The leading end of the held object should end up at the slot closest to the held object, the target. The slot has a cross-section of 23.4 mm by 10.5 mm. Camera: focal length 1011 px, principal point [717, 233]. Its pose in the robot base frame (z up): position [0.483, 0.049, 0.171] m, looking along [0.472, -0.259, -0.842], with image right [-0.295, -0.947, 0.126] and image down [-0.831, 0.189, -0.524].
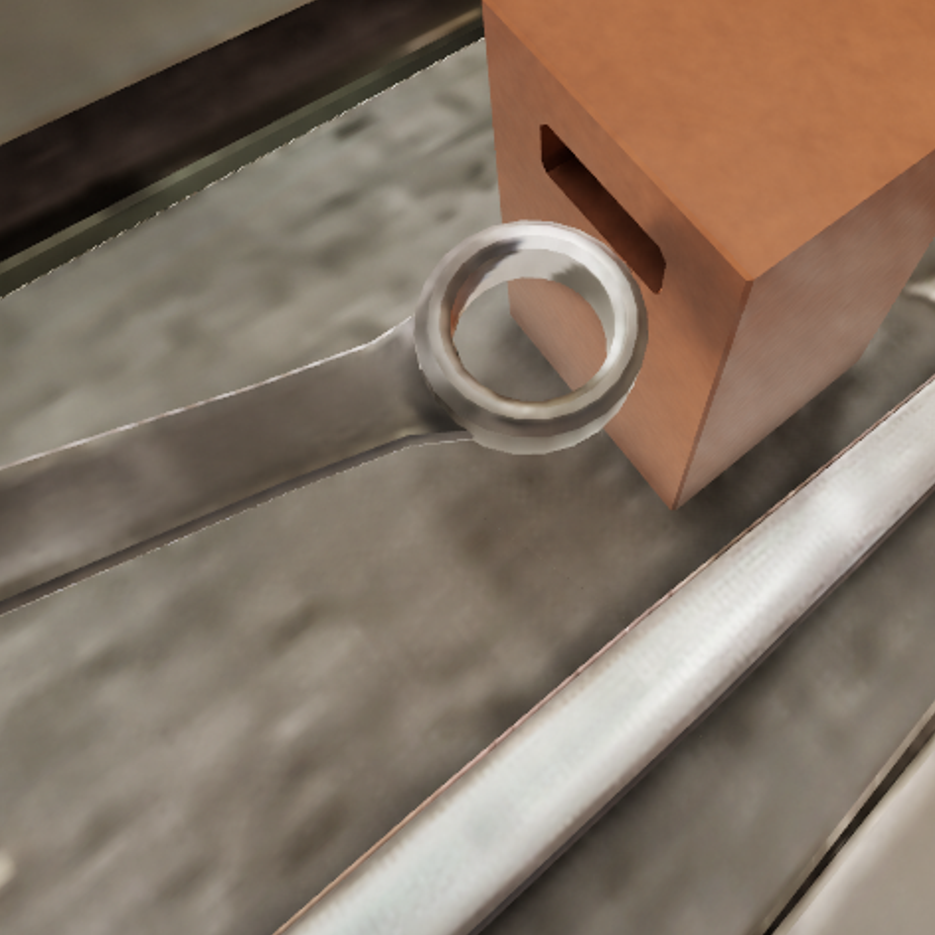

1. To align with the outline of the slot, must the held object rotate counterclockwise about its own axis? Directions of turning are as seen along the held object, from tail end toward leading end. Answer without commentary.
yes

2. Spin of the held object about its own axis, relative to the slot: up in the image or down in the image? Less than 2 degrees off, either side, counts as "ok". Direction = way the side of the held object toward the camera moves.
down

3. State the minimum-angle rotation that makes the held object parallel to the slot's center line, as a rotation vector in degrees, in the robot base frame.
[-2, -1, 14]

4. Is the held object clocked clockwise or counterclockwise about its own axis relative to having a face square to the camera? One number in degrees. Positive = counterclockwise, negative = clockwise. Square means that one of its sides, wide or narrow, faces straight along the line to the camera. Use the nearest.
18

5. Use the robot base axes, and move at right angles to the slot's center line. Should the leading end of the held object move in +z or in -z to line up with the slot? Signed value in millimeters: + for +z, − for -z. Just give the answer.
-8.0

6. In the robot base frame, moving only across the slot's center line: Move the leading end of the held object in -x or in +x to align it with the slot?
+x

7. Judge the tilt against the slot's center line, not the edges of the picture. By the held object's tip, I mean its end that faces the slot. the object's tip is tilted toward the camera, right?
yes

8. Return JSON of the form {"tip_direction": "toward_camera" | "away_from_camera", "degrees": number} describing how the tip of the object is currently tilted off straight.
{"tip_direction": "toward_camera", "degrees": 4}

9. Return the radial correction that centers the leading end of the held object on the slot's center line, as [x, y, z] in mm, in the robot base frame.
[13.4, 5.9, -8.0]

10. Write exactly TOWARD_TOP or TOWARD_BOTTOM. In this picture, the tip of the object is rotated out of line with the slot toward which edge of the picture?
TOWARD_BOTTOM

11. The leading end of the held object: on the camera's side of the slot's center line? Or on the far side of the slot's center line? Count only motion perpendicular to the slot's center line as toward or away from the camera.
camera's side

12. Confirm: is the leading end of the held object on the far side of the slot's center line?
no

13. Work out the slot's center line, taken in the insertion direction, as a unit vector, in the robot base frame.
[0.40, -0.91, 0.00]

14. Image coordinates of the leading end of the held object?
[634, 296]

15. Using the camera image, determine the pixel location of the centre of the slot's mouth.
[600, 208]

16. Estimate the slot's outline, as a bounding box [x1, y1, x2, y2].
[540, 116, 667, 300]

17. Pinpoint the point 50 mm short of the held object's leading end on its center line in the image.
[102, 496]

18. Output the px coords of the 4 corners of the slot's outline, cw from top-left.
[540, 116], [667, 256], [659, 300], [541, 167]

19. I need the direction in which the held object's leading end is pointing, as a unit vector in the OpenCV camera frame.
[0.88, -0.32, 0.36]

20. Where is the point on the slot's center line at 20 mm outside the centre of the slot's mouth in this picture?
[454, 300]

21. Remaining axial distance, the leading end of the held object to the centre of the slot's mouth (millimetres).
7.1 mm

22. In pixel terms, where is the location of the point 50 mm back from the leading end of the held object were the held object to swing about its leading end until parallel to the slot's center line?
[157, 623]

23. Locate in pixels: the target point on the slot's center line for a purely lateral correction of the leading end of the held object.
[550, 239]

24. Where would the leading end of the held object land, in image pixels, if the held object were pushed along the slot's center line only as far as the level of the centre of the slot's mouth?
[686, 261]
